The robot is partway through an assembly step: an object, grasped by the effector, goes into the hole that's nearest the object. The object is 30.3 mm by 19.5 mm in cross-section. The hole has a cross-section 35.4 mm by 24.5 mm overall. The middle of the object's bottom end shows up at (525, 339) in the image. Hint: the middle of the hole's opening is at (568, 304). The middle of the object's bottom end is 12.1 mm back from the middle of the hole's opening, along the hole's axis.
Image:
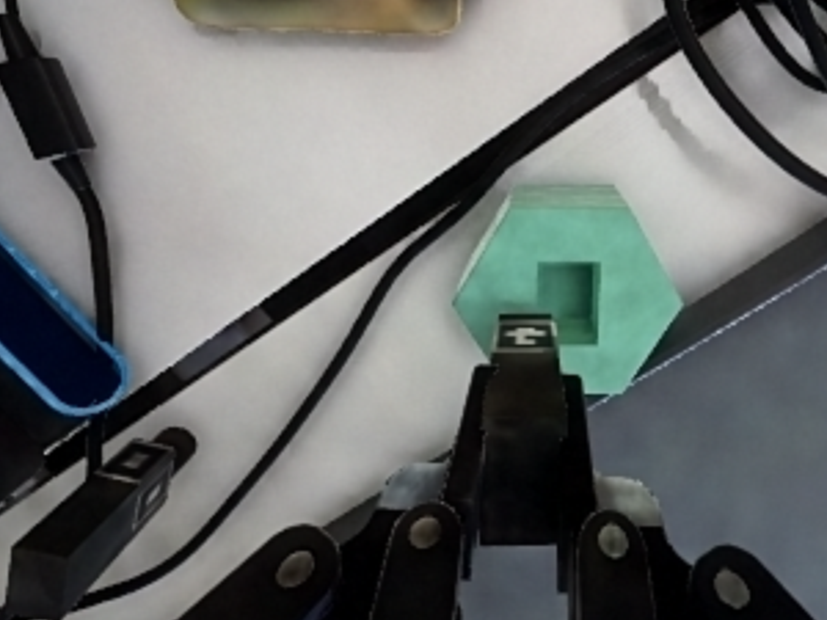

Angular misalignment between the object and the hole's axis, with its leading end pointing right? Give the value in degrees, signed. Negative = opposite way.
-2
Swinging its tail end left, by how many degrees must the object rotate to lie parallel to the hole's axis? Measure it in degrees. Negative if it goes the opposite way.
+2
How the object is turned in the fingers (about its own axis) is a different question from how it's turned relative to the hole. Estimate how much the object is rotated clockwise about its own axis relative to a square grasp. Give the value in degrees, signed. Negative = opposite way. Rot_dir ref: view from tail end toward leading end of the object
-3
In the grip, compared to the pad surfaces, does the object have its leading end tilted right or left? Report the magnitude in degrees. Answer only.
Left, 2°
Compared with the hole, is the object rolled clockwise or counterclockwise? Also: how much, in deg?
Clockwise, 1°
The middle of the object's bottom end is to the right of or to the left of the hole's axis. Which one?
Left
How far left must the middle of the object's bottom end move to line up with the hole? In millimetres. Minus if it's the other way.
-16.8
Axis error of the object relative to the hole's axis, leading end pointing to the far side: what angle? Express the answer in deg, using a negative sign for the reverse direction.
+6
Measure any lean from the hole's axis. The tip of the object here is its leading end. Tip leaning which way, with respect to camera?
Away from the camera.
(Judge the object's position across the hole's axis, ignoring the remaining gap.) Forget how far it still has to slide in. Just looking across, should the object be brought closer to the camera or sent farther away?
closer
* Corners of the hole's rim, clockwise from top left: (537, 262), (600, 262), (597, 345), (536, 345)
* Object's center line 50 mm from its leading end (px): (524, 430)
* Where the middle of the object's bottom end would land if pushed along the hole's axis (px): (526, 322)
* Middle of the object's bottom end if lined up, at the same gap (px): (570, 321)
